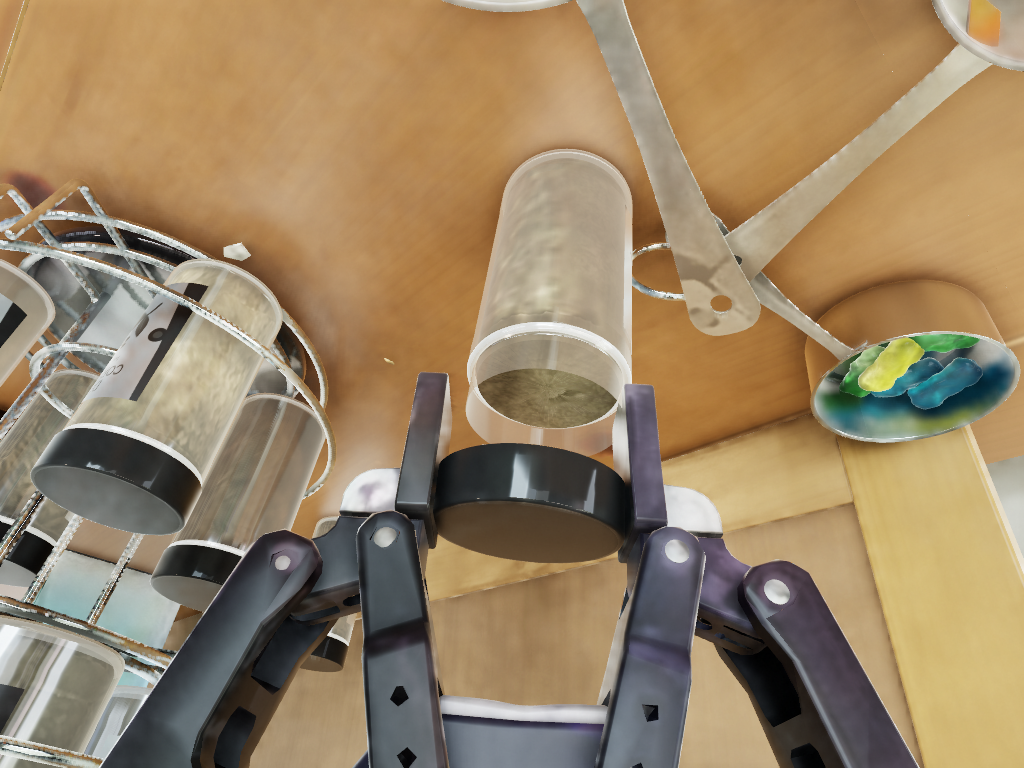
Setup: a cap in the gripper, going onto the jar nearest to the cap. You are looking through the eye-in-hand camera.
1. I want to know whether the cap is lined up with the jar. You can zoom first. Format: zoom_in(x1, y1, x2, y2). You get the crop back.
zoom_in(330, 260, 640, 570)
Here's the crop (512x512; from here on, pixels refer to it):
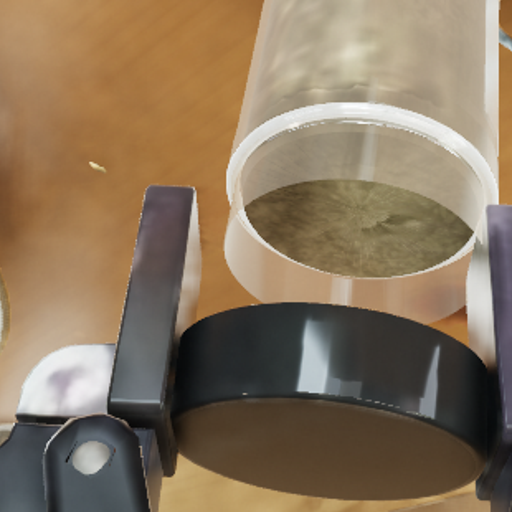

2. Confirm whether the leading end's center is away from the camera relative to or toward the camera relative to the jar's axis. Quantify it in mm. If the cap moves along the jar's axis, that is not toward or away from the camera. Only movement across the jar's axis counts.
2 mm away

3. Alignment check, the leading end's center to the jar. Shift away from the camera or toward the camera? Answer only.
Toward

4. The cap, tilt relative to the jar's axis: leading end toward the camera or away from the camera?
Toward

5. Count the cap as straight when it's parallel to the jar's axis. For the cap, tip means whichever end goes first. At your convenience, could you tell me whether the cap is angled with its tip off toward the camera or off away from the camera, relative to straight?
Toward

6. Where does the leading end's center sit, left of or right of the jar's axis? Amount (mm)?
2 mm left

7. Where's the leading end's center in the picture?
(331, 370)

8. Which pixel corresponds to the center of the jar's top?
(359, 211)

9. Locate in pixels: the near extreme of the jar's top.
(368, 132)

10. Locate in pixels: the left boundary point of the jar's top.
(241, 198)

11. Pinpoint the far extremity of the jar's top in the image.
(351, 277)

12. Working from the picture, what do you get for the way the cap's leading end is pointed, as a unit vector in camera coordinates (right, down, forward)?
[0.11, -0.85, 0.51]

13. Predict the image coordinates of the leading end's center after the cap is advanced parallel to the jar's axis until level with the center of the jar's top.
(348, 217)

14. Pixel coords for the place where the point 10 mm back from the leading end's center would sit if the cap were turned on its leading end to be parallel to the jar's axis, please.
(324, 434)
